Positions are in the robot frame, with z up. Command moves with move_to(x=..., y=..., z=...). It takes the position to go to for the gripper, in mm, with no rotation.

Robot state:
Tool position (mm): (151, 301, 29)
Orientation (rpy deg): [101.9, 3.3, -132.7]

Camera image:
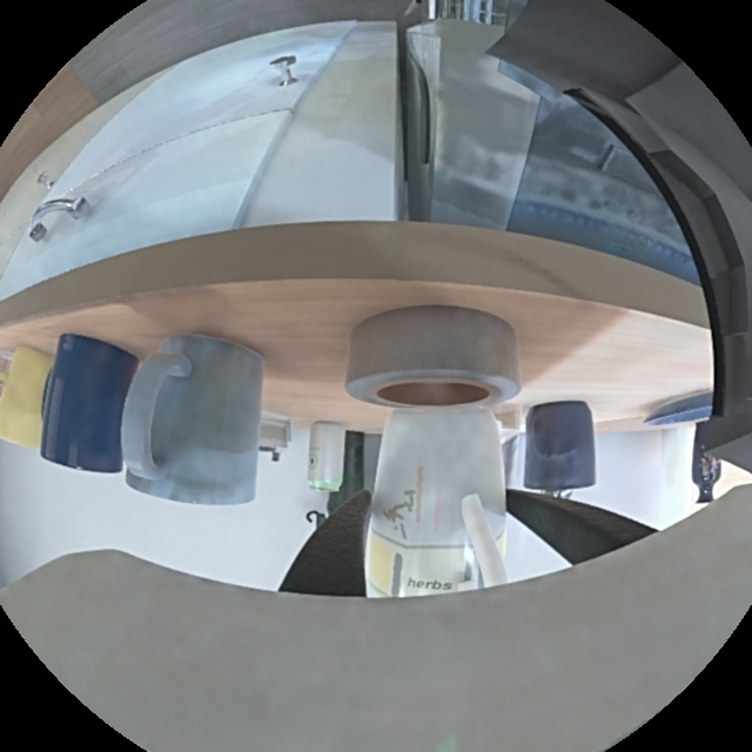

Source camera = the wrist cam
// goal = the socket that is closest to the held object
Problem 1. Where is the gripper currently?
(151, 301, 29)
